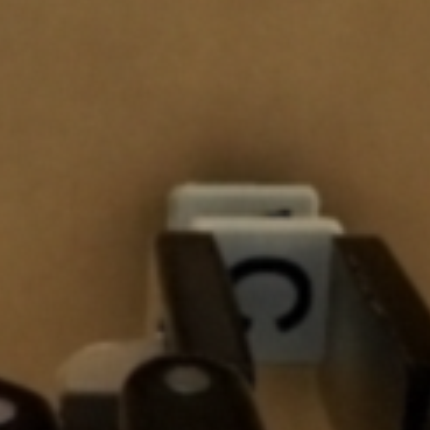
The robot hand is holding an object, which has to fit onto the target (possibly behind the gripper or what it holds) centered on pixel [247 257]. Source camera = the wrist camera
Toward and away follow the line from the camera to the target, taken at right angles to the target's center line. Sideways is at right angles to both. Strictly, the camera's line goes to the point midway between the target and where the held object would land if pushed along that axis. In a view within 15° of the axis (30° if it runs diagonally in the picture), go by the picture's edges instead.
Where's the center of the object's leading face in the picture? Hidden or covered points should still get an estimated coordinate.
[259, 286]
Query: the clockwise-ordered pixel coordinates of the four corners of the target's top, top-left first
[180, 188], [321, 191], [313, 325], [174, 322]
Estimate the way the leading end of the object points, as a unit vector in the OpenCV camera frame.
[0.00, -0.27, 0.96]
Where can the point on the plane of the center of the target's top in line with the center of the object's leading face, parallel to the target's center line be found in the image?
[244, 258]
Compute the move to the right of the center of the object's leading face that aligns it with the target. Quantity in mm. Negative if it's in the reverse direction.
0
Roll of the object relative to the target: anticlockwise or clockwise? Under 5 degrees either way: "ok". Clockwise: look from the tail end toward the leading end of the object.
ok
